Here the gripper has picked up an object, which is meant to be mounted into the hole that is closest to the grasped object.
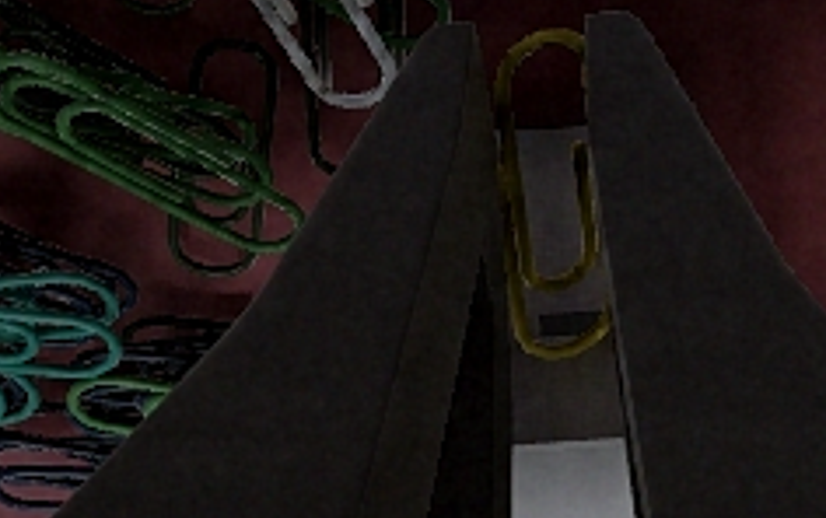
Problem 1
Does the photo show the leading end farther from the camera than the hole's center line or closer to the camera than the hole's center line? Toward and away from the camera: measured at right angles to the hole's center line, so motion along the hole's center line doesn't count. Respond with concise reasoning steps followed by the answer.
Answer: Leading end at (573, 353), hole at (595, 321)
Gap along the axis ≈ 0.7 mm
Pushed straight in, it lands at (573, 359)
Its miss has a component of 35.4 px closer to the camera
Scale that way ≈ 10.95 px/mm
Offset = 35.4 / 10.95 = 3.2 mm
So: Closer
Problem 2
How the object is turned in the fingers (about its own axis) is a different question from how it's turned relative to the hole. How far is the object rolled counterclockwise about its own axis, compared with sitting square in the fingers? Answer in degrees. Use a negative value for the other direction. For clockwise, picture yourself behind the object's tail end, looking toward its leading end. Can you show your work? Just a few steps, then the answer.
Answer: Across its leading end, its midline runs from (537, 367) to (608, 339)
Square in the fingers, that would run from (534, 356) to (612, 350)
So it's rolled about 22° counterclockwise
So: 22
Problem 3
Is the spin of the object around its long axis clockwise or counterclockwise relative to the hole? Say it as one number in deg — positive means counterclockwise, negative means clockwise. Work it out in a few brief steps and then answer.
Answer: Across its leading end, its midline runs from (537, 367) to (608, 339)
Matched to the hole, that would run from (534, 356) to (612, 350)
So it's rolled about 21° counterclockwise
So: 21
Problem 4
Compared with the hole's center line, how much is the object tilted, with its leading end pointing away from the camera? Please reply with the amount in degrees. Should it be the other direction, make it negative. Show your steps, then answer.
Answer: Leading end at (573, 353)
20 mm back along its center line: (546, 148)
If it were straight, that would be at (552, 167)
The difference has a component of 20.2 px farther from the camera
At about 11.04 px/mm, that's 20.2 / 11.04 = 1.8 mm
Its tail end leans asin(1.8 / 20) = 5° that way, so its leading end points closer to the camera
So: -5
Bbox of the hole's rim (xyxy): [533, 306, 657, 337]
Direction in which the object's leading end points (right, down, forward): [0.11, 0.81, 0.57]
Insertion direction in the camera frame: [0.10, 0.76, 0.65]
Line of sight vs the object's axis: 42°
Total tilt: 5°
